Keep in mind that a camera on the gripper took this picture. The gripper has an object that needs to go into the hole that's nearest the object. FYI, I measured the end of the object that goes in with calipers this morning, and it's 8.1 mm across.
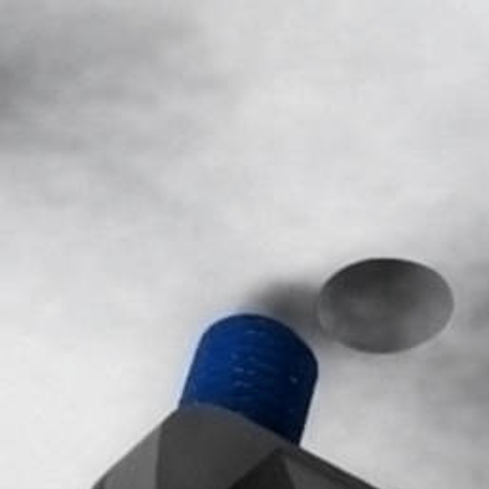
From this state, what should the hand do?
Swing the object's back end 10° right and 8° away from the camera, pivoting on its leading end. Move the object 8 mm right. Then slide it straight in.

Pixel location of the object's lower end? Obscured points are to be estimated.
(258, 360)

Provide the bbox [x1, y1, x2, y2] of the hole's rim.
[318, 259, 452, 353]

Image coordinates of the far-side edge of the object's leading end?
(258, 408)

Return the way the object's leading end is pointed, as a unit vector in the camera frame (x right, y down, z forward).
[0.19, -0.62, 0.76]

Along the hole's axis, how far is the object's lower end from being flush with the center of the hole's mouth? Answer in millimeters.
5 mm

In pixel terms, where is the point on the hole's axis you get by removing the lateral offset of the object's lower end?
(387, 360)

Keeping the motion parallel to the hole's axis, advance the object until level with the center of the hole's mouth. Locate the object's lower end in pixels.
(258, 307)
